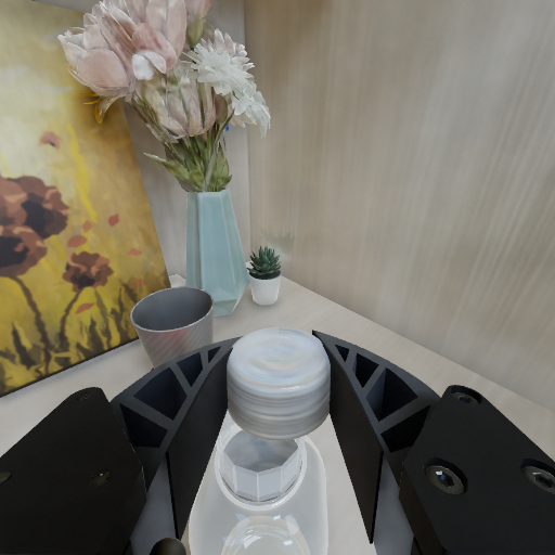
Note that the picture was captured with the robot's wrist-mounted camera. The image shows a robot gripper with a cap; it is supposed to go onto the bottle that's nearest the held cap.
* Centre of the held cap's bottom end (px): (279, 395)
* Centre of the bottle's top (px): (260, 426)
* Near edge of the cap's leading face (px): (280, 442)
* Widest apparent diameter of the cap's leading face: 105 px
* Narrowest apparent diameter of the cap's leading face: 78 px
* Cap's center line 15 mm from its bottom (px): (278, 364)
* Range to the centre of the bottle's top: 12.3 cm
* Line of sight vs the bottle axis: 33 deg
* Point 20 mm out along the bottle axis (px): (259, 392)
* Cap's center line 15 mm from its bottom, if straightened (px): (279, 368)
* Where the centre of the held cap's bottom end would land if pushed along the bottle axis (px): (278, 411)
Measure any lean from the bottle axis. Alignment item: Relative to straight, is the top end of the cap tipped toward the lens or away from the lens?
The top end is tipped 9° away from the lens.
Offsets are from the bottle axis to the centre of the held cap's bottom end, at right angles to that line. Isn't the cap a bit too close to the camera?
No
